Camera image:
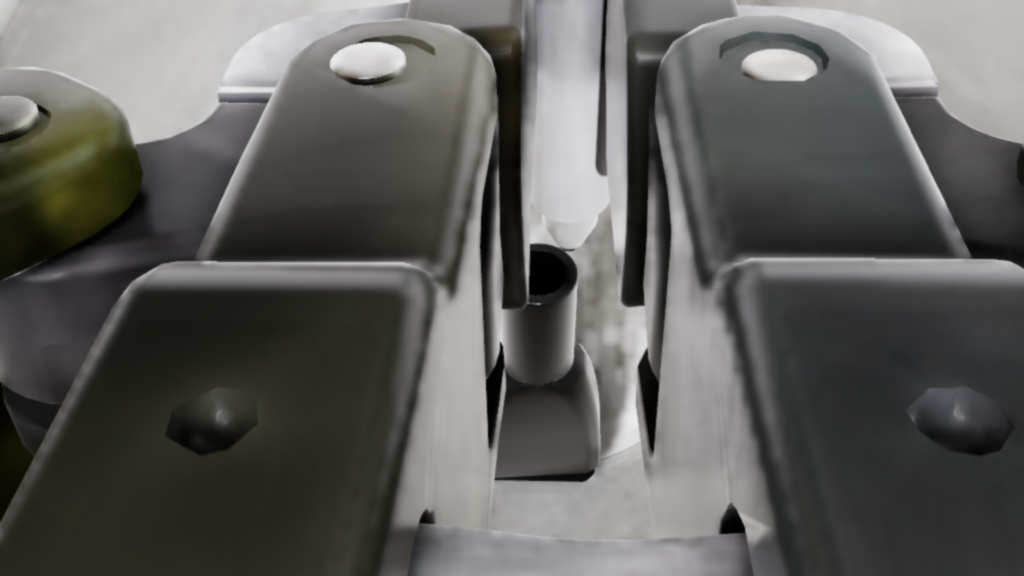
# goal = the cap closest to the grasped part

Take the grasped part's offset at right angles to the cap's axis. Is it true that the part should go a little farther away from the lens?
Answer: No
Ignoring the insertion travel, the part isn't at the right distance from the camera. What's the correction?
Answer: Bring it closer to the camera.
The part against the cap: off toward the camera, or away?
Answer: away
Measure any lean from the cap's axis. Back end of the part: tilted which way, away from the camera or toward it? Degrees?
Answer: Toward the camera, 12°
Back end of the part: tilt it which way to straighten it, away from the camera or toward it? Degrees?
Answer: Away from the camera, 12°
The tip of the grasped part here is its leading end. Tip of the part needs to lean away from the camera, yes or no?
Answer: No
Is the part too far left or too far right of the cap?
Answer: right
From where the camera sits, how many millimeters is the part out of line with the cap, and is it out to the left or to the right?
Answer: 3.9 mm, to the right
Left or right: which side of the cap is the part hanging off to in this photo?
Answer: right
